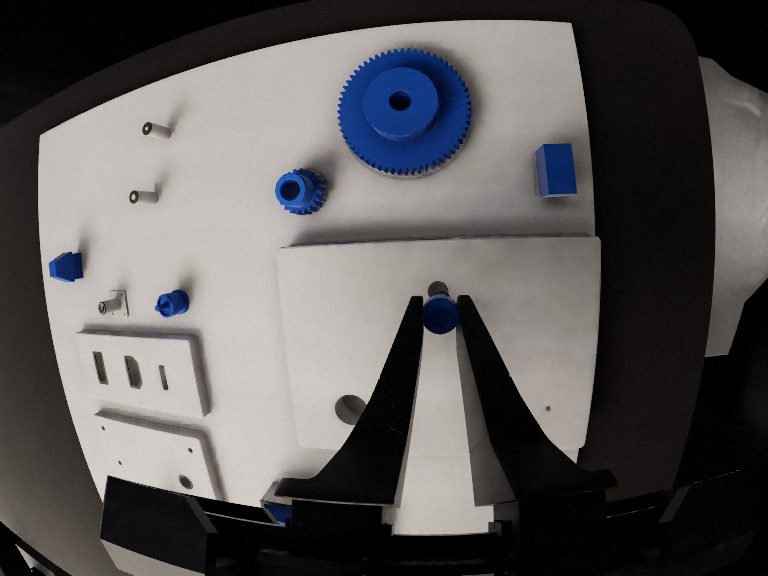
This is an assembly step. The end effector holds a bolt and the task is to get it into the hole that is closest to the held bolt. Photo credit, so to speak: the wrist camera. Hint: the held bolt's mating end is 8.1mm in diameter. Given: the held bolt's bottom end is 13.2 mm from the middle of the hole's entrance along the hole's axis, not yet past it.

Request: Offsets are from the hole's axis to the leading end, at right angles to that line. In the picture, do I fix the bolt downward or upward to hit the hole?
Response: Fix it upward in the picture.

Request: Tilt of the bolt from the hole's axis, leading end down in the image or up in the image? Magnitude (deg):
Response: up, 0.3 deg

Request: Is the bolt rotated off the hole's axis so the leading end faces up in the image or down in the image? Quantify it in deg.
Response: up, 0.3 deg
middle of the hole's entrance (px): x=438, y=291
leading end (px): x=441, y=301
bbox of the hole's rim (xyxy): [428, 281, 448, 301]
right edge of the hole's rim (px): x=448, y=291
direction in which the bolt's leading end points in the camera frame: [0.16, -0.16, 0.97]
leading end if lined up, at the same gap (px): x=437, y=296
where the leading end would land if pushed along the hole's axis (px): x=442, y=295
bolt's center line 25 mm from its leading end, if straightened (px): x=440, y=314
